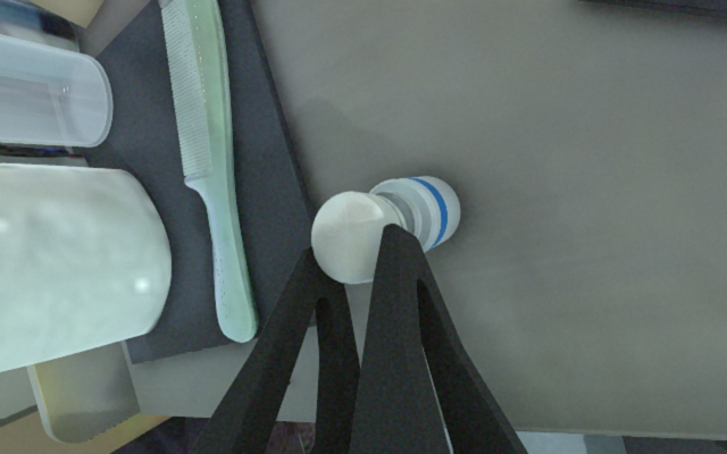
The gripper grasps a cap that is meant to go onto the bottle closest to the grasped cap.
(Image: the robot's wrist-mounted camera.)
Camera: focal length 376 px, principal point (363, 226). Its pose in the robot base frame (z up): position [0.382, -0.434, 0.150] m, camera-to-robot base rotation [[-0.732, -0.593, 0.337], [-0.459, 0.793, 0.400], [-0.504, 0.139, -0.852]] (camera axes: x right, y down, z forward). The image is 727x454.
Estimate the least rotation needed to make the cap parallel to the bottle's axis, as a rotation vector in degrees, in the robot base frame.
[-8, -5, 0]

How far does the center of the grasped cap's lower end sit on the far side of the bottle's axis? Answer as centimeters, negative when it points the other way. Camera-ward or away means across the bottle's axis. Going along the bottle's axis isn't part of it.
0.28

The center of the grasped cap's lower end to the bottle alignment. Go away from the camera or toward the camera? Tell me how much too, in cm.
toward, 0.28 cm
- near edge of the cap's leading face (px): (406, 226)

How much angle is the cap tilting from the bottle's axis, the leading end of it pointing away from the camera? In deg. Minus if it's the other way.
3

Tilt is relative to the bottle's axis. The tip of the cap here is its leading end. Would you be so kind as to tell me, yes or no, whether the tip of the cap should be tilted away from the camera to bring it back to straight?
No

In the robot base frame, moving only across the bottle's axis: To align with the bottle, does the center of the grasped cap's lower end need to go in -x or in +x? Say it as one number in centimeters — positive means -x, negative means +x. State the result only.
-0.03

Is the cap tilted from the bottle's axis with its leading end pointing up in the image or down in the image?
down

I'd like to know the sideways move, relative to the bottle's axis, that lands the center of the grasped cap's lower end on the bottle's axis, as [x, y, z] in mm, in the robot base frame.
[0.3, -3.8, 0.0]
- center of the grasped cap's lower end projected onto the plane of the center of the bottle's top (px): (380, 233)

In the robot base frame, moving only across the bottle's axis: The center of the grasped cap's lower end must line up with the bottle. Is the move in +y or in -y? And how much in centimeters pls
-y, 0.38 cm
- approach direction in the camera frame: [0.50, -0.14, 0.85]
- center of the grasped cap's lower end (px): (367, 237)
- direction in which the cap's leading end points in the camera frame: [0.50, 0.03, 0.87]
